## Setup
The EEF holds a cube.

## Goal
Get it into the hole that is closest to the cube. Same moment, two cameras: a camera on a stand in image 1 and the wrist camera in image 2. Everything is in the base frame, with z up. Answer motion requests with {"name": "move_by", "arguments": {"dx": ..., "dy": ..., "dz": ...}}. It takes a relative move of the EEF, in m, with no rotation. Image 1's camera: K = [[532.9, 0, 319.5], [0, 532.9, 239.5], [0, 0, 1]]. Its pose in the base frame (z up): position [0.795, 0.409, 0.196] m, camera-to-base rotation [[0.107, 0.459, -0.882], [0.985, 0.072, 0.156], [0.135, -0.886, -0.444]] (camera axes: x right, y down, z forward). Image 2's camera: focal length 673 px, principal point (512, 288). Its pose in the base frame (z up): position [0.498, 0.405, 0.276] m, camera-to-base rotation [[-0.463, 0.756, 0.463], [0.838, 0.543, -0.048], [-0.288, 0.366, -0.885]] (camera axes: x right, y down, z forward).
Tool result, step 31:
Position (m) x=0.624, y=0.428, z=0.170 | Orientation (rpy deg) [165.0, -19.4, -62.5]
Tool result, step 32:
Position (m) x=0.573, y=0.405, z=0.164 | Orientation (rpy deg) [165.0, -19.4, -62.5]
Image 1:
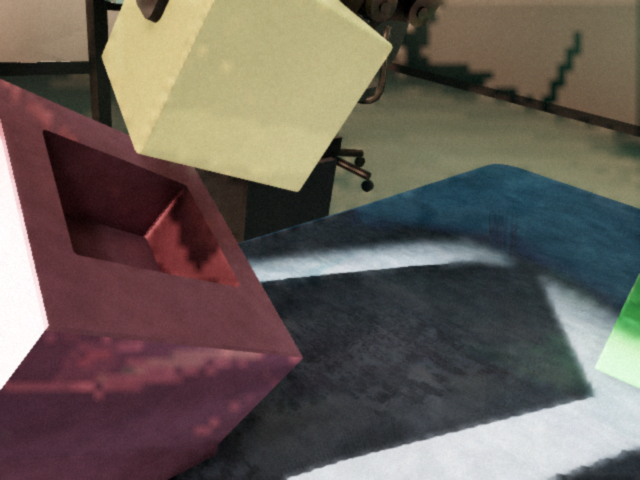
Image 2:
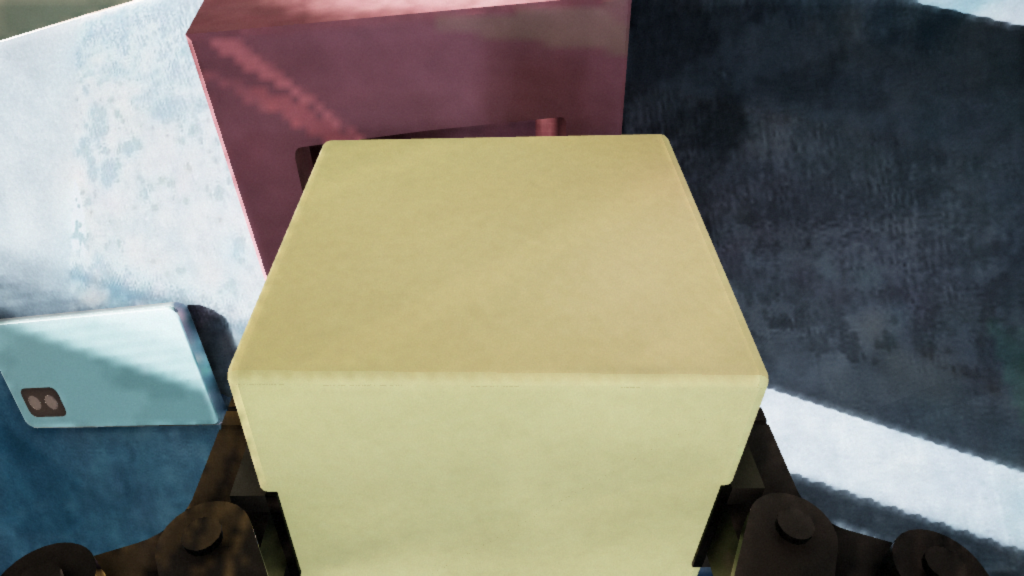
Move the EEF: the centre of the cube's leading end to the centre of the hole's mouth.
{"name": "move_by", "arguments": {"dx": 0.018, "dy": -0.020, "dz": -0.032}}
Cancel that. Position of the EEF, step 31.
x=0.624, y=0.428, z=0.170
